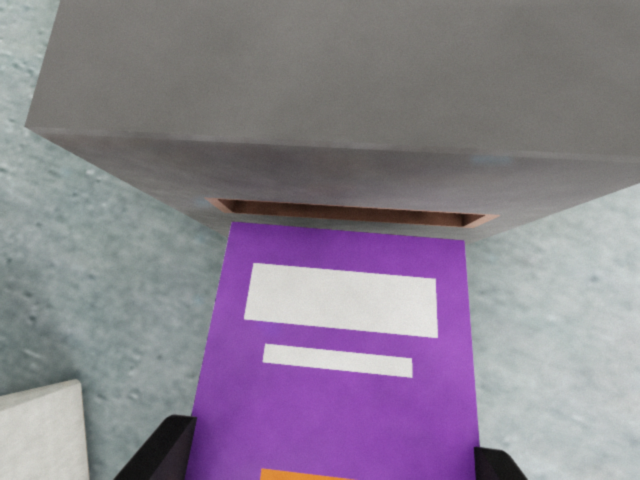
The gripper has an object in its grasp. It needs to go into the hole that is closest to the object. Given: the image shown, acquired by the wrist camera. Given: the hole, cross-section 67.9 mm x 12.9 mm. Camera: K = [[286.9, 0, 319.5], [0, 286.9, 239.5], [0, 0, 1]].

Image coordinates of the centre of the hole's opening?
(347, 213)
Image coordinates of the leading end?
(345, 234)
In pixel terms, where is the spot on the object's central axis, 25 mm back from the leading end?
(338, 328)
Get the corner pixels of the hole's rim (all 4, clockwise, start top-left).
(216, 198), (486, 214), (462, 226), (233, 212)
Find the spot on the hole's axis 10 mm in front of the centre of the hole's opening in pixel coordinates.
(345, 249)
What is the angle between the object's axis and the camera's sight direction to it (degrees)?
70
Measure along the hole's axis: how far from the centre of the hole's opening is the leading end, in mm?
6 mm
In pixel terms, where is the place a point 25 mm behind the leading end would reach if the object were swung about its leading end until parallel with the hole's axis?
(339, 328)
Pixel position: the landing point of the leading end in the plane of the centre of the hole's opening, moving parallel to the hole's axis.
(346, 215)
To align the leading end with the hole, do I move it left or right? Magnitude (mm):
0 mm
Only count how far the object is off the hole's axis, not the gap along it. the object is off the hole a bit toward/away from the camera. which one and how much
away, 2 mm
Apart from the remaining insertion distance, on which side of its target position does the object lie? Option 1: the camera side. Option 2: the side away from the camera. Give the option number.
2
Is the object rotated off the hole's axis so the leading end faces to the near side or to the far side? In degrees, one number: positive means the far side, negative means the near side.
+8
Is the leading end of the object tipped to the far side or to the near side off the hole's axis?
far side
